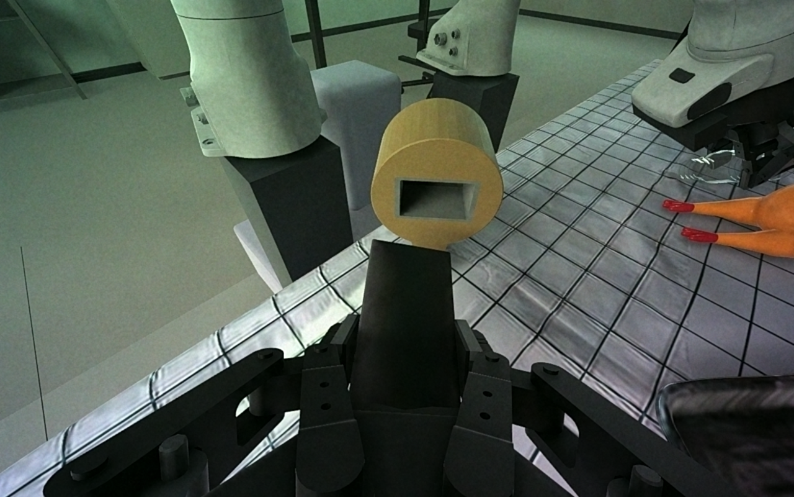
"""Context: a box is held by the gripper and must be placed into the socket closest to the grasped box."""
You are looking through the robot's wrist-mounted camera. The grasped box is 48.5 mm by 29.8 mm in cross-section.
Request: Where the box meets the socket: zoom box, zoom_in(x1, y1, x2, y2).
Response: zoom_in(250, 70, 600, 420)
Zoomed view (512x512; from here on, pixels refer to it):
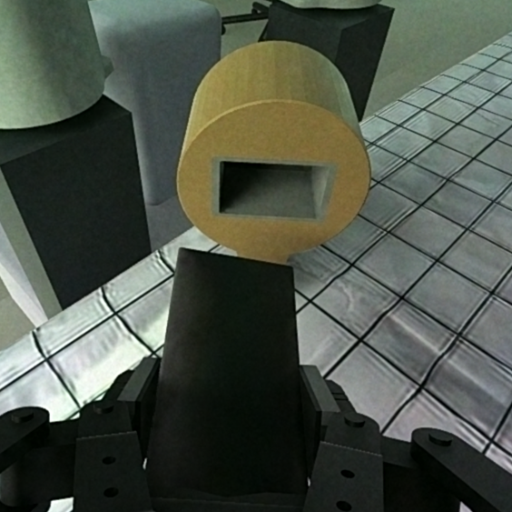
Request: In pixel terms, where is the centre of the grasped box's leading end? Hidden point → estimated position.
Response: [230, 277]
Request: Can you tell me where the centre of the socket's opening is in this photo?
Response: [271, 191]
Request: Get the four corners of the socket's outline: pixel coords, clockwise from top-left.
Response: [219, 160], [331, 166], [317, 218], [218, 213]
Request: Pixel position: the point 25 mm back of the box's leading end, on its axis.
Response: [228, 326]
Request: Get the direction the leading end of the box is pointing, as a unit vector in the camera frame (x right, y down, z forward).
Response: [0.06, -0.74, 0.67]
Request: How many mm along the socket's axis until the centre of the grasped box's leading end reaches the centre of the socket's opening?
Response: 42 mm
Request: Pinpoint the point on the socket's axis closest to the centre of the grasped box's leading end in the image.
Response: [272, 256]
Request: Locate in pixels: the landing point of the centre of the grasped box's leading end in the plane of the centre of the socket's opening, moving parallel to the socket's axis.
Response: [234, 213]
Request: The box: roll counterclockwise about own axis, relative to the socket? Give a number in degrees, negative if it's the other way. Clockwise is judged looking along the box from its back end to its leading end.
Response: -9
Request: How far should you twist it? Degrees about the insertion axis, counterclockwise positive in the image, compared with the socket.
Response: +9
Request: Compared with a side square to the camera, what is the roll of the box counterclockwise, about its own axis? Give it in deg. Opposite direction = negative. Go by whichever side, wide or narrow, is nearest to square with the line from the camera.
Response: -10
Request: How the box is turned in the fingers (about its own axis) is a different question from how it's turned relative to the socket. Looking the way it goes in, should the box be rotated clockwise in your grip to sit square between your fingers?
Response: No
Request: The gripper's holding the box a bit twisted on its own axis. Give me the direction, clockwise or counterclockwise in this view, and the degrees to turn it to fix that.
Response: Counterclockwise, 10°
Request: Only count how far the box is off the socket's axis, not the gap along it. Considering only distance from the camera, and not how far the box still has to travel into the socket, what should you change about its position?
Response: Move it closer to the camera
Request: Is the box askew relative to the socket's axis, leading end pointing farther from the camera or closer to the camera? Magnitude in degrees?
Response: 1° closer
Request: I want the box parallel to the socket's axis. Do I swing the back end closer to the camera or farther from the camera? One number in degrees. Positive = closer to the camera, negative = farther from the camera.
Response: 1
